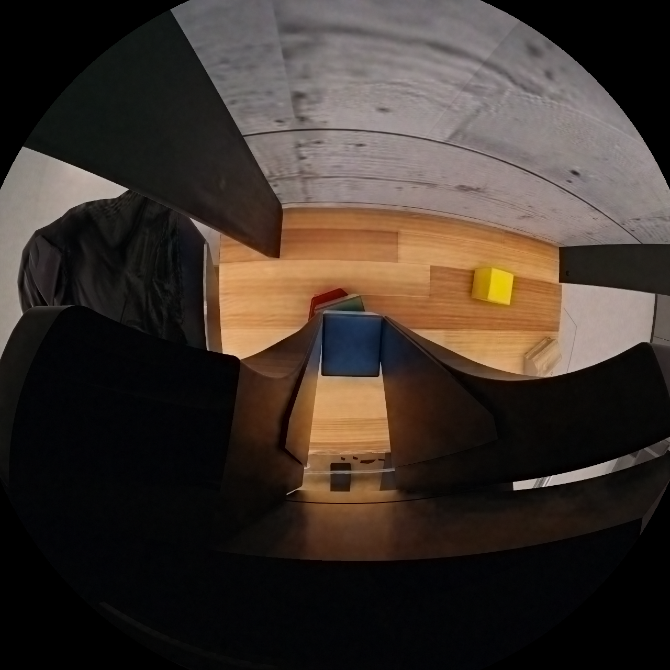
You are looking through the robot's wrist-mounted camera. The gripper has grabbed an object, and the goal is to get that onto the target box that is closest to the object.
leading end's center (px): [347, 337]
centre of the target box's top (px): [344, 325]
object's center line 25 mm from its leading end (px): [351, 345]
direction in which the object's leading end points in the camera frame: [-0.03, -0.15, 0.99]
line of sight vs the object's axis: 10 degrees
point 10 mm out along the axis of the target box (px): [345, 328]
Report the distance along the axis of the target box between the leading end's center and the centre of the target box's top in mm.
Hard to tell when looking along the axis: roughly 0 to 16 mm. A side view would settle it.
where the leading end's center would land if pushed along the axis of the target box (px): [346, 335]
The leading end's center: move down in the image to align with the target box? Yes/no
no
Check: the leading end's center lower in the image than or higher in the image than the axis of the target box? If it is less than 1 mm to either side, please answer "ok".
lower
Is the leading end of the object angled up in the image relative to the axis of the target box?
no
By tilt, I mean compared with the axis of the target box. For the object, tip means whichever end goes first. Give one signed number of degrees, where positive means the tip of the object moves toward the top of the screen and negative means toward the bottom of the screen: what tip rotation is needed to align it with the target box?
3
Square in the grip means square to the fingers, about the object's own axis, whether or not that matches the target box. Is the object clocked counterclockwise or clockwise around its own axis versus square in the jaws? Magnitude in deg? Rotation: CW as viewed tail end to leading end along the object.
counterclockwise, 1 degree
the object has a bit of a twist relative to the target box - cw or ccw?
cw
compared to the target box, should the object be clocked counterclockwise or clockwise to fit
counterclockwise
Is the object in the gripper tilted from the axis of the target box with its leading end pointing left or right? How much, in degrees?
0 degrees
